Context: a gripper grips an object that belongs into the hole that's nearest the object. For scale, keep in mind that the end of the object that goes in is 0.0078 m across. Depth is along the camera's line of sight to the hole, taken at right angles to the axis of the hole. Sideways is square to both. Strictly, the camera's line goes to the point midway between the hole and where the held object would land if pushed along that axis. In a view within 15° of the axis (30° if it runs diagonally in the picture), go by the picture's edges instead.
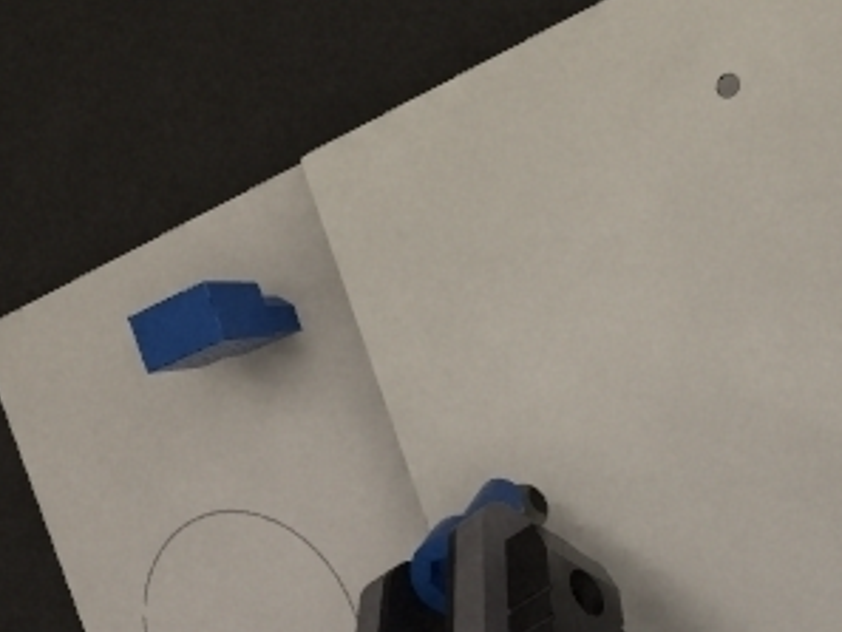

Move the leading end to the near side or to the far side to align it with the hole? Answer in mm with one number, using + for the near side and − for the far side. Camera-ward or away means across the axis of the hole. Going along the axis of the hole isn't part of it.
-3.6
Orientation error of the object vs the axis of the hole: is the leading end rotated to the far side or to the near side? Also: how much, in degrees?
Can't tell exactly from this view: somewhere between 10 degrees to the near side and 25 degrees to the far side. I'd look again from closer, or from another side.
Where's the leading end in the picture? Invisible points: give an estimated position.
(502, 498)
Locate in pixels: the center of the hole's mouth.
(524, 508)
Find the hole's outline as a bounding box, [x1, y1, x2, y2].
[502, 485, 547, 532]
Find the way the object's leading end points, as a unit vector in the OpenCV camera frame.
[0.17, -0.33, 0.93]
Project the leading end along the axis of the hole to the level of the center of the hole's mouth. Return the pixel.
(530, 483)
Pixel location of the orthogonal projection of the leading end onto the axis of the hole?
(495, 526)
